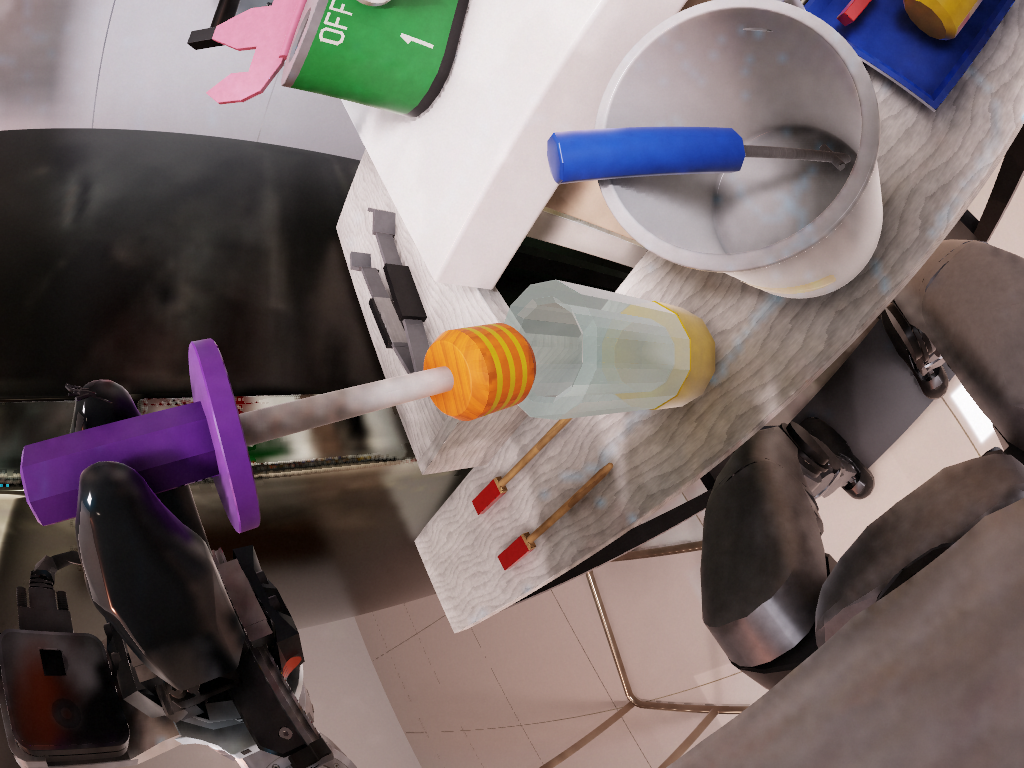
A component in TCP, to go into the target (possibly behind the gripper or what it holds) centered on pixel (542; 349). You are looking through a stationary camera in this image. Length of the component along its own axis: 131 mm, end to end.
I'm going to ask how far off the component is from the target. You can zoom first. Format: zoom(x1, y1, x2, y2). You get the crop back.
zoom(160, 50, 710, 600)
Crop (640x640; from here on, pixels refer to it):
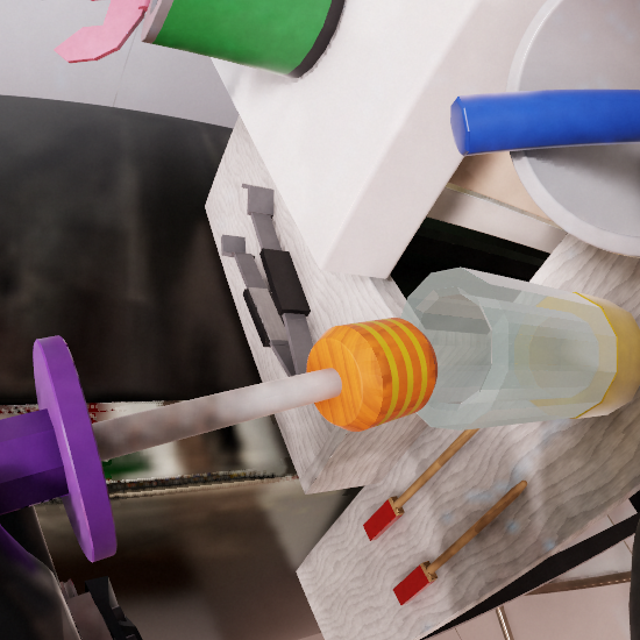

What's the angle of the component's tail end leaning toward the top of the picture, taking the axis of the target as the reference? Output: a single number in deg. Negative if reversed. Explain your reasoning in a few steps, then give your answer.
Leading end at (407,364)
50 mm back along its center line: (243,404)
If it were straight, that would be at (230,362)
The difference has a component of 41.1 px toward the bottom of the picture
At about 4.74 px/mm, that's 41.1 / 4.74 = 8.7 mm
Its tail end leans asin(8.7 / 50) = 10° that way, so its leading end points toward the top of the picture
=> -10

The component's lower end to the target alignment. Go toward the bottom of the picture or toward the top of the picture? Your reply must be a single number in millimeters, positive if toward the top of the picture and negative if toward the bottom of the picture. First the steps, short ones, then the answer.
Leading end at (407,364), target at (445,348)
Gap along the axis ≈ 13.5 mm
Pushed straight in, it lands at (443,364)
Its miss has a component of 16.0 px toward the bottom of the picture
Scale that way ≈ 3.5 px/mm
Offset = 16.0 / 3.5 = 4.6 mm
=> +4.6

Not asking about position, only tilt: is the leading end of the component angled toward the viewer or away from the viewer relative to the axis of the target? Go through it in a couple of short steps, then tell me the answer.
If it were straight, the component would be seen about 50° from end-on
It's seen about 45° from end-on
Its tail end leans 50 - 45 = 5° toward the viewer, so its leading end points away from the viewer
=> Away

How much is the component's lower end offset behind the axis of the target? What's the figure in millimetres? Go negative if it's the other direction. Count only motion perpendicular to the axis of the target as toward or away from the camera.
+0.4

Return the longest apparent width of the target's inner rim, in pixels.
121

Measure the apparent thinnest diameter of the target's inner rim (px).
84

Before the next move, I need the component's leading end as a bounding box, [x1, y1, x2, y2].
[378, 322, 440, 405]

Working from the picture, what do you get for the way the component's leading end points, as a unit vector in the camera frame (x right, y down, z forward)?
[0.68, -0.20, 0.71]
